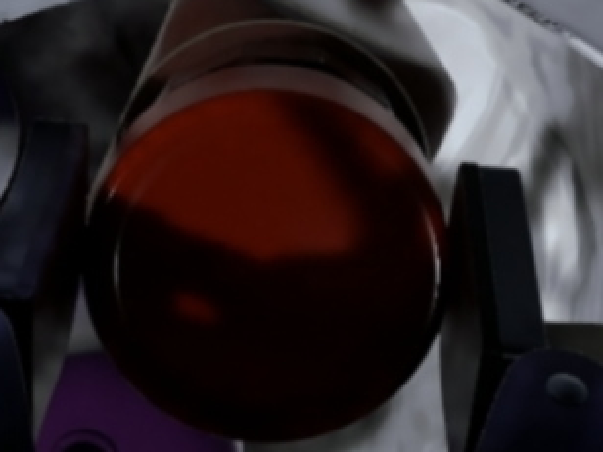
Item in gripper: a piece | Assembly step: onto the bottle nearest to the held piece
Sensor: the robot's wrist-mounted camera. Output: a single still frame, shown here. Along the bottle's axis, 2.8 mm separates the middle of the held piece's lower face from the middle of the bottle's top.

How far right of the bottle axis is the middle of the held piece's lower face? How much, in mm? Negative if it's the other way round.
-0.4
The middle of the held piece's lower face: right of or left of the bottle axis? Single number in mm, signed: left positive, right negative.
+0.4
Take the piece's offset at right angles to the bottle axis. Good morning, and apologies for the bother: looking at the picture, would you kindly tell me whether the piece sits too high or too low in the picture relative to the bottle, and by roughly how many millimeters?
Too low, by 3.7 mm
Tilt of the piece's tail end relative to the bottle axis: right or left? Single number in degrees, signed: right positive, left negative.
0
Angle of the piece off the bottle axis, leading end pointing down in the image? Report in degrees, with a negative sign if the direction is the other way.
-2
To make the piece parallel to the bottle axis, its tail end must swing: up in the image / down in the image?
up
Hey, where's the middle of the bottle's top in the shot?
(270, 201)
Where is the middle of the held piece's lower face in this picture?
(267, 236)
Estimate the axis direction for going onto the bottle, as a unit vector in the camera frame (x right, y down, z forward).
[0.01, -0.17, 0.99]
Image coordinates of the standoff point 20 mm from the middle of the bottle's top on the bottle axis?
(270, 245)
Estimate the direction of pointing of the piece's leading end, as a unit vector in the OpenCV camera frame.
[0.01, -0.21, 0.98]
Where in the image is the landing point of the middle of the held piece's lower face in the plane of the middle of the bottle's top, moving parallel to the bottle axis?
(267, 230)
